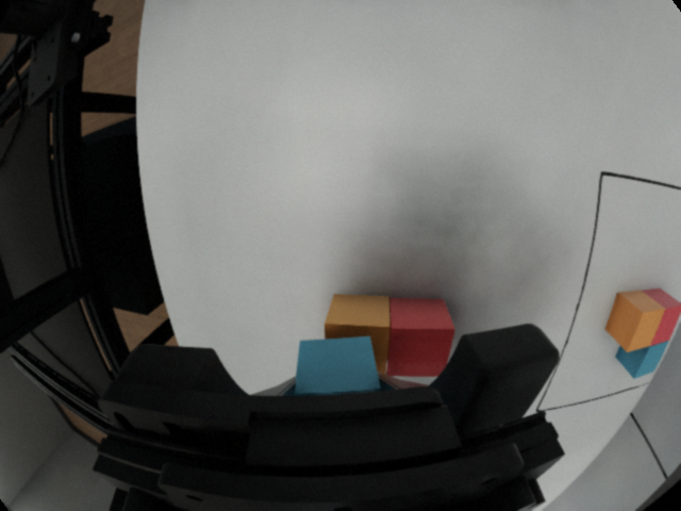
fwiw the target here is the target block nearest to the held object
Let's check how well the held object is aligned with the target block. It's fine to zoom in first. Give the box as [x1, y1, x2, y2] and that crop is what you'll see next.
[260, 250, 460, 450]
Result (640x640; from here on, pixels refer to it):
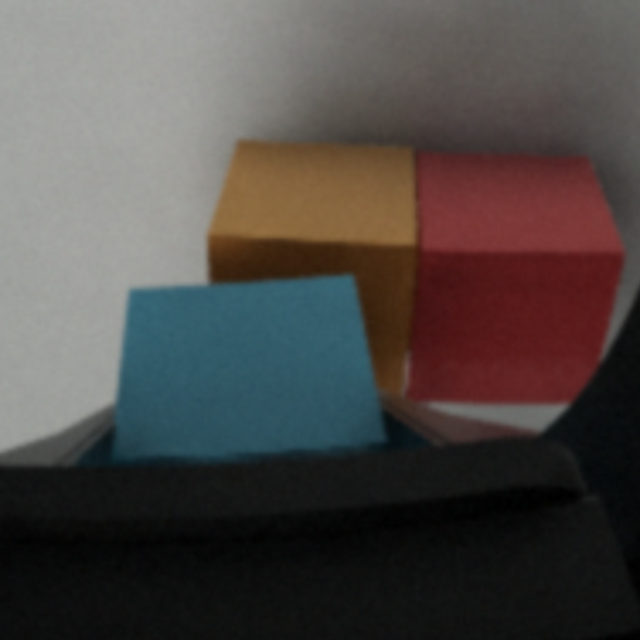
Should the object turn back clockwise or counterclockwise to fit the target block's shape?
clockwise
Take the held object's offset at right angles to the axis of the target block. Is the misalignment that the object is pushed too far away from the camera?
Yes
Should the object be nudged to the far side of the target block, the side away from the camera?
No
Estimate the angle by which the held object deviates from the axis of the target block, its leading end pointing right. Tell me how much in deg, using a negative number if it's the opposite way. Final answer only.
-10
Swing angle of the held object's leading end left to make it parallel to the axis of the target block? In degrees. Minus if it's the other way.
-10
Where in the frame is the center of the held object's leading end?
(247, 362)
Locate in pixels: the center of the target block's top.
(309, 322)
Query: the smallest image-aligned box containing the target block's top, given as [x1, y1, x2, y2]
[205, 232, 418, 400]
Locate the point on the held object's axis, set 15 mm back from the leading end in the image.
(250, 419)
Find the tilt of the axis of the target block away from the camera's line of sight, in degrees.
39 degrees
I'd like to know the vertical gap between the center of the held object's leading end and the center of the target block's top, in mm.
13.1 mm
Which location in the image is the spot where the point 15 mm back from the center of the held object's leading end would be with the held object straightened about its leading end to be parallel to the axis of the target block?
(235, 416)
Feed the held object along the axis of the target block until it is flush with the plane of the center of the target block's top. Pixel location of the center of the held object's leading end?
(256, 320)
